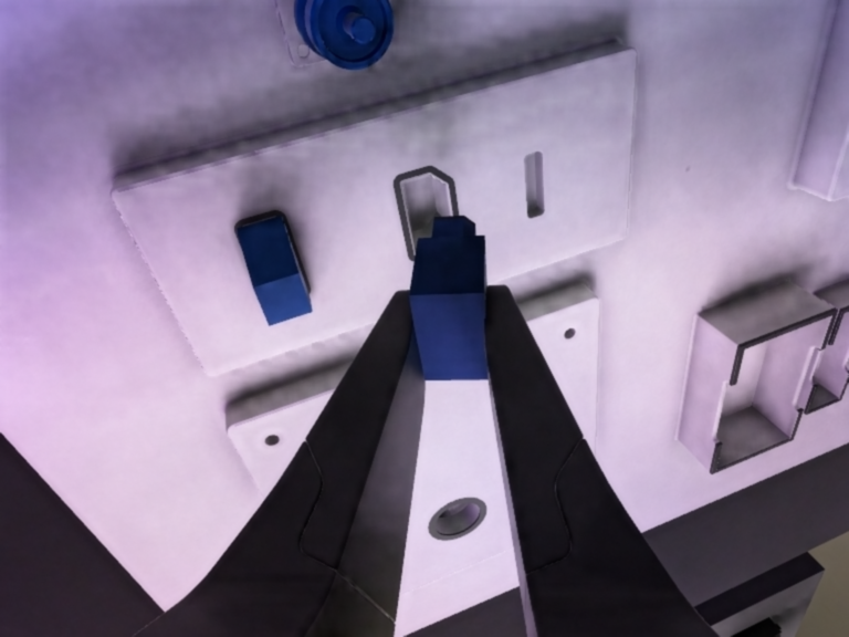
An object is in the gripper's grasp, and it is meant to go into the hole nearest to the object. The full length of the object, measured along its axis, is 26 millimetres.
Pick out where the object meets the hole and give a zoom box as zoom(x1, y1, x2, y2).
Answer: zoom(300, 90, 600, 390)
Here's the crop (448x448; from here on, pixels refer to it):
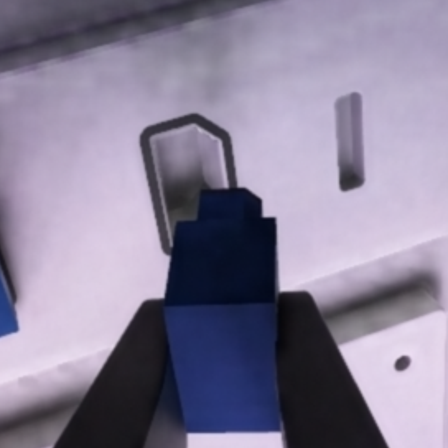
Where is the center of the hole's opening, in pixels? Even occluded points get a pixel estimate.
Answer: [194, 185]
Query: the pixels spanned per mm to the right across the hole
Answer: 6.1
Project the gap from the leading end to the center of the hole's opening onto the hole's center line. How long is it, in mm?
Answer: 19 mm
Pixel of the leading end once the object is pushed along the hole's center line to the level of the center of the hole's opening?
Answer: [190, 185]
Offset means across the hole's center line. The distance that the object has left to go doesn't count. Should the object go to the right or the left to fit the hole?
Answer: It should go to the right.
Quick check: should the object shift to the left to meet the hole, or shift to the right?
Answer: It should shift to the right.
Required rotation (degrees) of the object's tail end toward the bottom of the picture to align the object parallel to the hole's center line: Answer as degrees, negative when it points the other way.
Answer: -9.5
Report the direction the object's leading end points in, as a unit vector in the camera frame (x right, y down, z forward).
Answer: [0.08, -0.69, 0.72]
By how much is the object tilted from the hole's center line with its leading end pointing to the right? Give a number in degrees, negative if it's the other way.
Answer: 23.0
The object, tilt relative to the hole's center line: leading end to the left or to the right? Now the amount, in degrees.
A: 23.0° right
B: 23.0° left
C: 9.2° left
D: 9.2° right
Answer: A
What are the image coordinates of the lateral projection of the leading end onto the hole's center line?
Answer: [239, 239]
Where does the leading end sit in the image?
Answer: [235, 239]
